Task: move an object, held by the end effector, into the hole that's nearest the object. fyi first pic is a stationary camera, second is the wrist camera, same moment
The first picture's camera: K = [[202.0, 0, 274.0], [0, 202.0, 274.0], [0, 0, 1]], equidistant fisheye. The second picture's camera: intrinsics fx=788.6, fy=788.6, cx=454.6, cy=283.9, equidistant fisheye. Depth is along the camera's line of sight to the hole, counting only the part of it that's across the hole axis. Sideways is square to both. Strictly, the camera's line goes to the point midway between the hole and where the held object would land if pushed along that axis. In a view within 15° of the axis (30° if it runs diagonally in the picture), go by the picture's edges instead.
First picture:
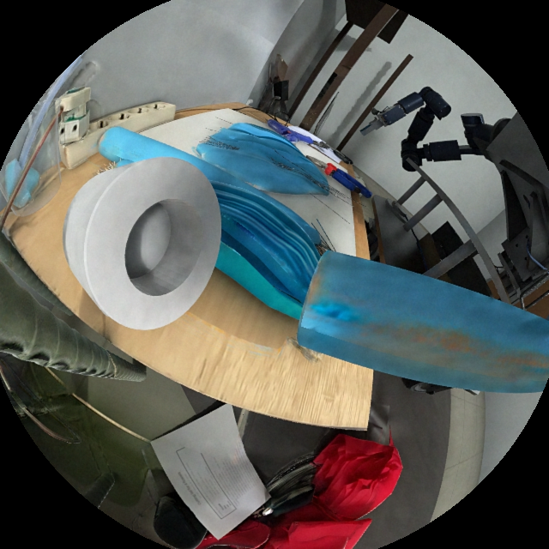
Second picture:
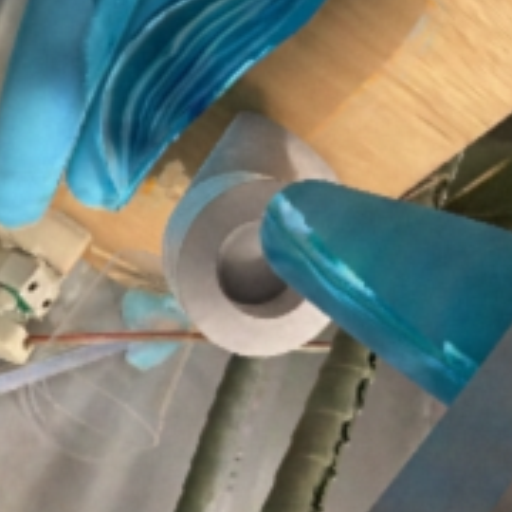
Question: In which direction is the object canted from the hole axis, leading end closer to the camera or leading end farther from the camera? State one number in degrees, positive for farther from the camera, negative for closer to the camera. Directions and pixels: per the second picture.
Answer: 1
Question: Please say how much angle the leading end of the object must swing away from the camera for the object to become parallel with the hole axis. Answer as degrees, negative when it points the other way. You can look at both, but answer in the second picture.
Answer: -1
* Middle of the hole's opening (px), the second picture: (266, 269)
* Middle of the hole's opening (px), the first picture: (169, 247)
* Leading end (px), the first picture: (313, 296)
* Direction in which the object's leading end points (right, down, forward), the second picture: [-0.46, -0.21, 0.86]
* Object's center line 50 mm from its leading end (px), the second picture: (371, 264)
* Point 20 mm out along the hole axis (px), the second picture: (280, 279)
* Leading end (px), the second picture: (314, 235)
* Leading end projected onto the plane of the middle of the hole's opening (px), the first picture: (199, 261)
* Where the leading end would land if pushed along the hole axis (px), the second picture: (269, 215)
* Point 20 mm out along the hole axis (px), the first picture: (205, 259)
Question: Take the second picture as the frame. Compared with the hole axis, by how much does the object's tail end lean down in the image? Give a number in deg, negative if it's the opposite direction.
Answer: 1
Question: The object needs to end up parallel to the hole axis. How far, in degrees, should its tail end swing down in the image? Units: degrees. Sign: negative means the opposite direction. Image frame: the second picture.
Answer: -1
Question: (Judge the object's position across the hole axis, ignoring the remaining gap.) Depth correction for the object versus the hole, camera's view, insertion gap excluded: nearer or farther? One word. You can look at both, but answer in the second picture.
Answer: farther
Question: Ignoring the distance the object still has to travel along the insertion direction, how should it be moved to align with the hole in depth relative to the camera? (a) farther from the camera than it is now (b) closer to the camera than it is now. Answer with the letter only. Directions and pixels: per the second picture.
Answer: a
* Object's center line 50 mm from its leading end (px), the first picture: (433, 329)
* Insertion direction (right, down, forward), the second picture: [-0.48, -0.20, 0.86]
